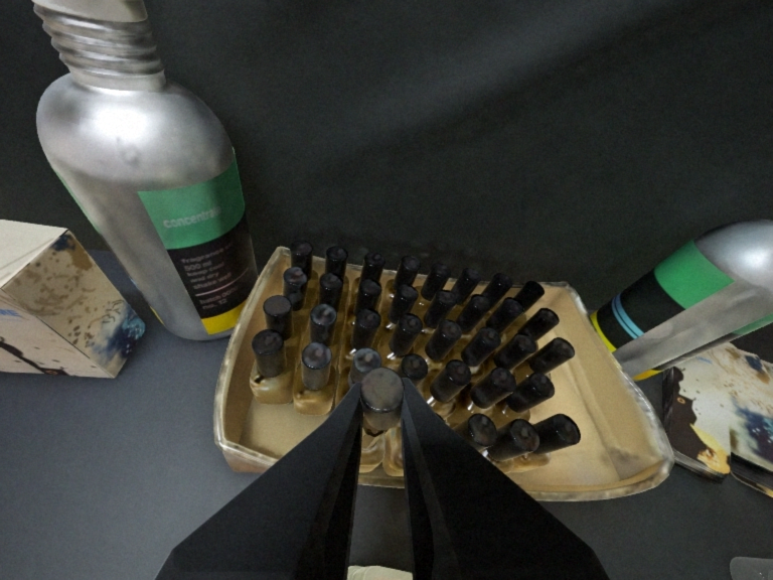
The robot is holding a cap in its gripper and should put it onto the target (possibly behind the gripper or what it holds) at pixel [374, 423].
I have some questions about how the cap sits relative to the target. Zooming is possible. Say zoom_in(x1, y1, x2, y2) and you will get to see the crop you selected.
zoom_in(340, 370, 450, 480)
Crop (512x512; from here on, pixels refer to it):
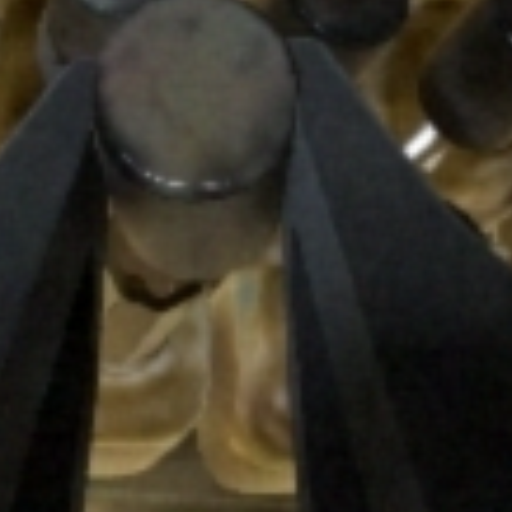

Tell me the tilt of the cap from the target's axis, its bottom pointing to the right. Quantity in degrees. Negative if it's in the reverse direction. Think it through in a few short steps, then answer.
Bottom at (199, 189)
20 mm back along its center line: (196, 124)
If it were straight, that would be at (250, 111)
The difference has a component of 53.0 px to the left
At about 12.34 px/mm, that's 53.0 / 12.34 = 4.3 mm
Its rear end leans asin(4.3 / 20) = 12° that way, so its bottom points to the right
So: +12

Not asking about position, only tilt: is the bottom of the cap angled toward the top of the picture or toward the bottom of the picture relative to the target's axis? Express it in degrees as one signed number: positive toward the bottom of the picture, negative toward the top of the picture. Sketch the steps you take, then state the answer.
Bottom at (199, 189)
20 mm back along its center line: (196, 124)
If it were straight, that would be at (250, 111)
The difference has a component of 15.4 px toward the bottom of the picture
At about 12.56 px/mm, that's 15.4 / 12.56 = 1.2 mm
Its rear end leans asin(1.2 / 20) = 3° that way, so its bottom points toward the top of the picture
So: -3

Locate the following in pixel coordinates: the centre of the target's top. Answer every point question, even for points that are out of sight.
(158, 249)

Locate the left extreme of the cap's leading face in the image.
(112, 187)

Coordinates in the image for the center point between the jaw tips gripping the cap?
(193, 108)

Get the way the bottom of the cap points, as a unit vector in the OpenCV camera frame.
[0.00, 0.60, 0.80]

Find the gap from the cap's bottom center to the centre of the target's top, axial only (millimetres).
19.9

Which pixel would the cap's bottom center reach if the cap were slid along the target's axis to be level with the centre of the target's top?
(159, 249)
